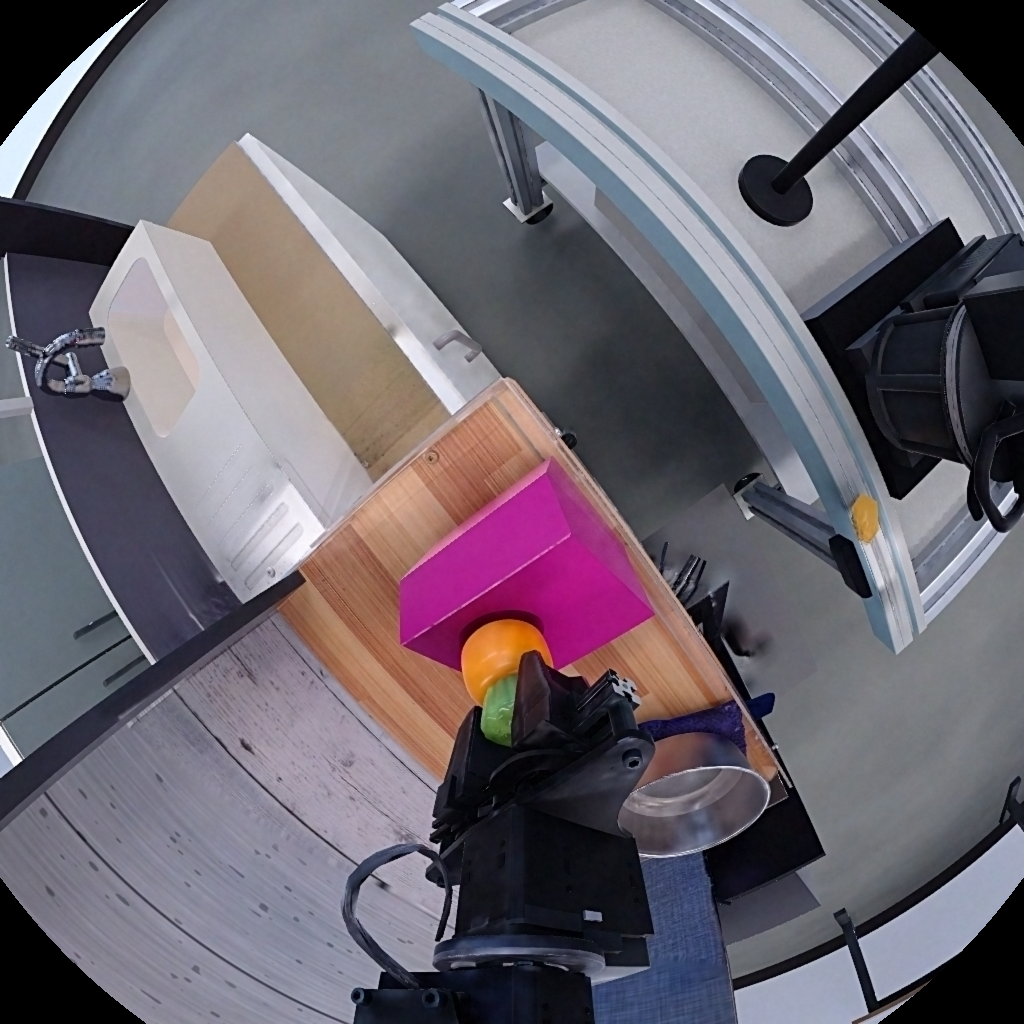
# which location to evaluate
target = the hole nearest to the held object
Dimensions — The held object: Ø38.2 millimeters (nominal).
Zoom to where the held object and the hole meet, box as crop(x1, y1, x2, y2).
crop(410, 530, 590, 710)
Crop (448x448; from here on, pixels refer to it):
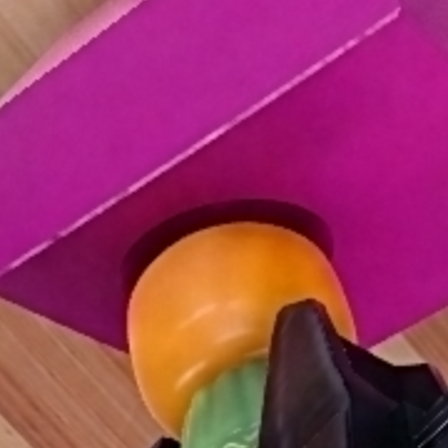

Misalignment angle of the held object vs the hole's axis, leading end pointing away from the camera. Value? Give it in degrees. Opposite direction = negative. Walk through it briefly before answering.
If it were straight, the held object would be seen about 59° from end-on
It's seen about 44° from end-on
Its rear end leans 59 - 44 = 15° towards the camera, so its leading end points away from the camera
Final answer: 15

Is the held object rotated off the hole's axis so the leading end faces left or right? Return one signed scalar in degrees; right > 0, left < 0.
-3

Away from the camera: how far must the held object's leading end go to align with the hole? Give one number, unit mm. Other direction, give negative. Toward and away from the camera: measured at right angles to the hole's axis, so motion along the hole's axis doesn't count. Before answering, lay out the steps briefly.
Leading end at [231, 301], hole at [227, 265]
Gap along the axis ≈ 7.3 mm
Pushed straight in, it lands at [224, 267]
Its miss has a component of 1.8 px away from the camera
Scale that way ≈ 2.97 px/mm
Offset = 1.8 / 2.97 = 0.6 mm
Final answer: -0.6
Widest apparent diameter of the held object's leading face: 210 px
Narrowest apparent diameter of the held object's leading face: 148 px
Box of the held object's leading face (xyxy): [127, 219, 333, 373]
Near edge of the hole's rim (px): [215, 202]
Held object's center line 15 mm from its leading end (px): [247, 360]
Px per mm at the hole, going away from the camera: 3.0
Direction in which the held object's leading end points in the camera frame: [-0.20, -0.42, 0.89]
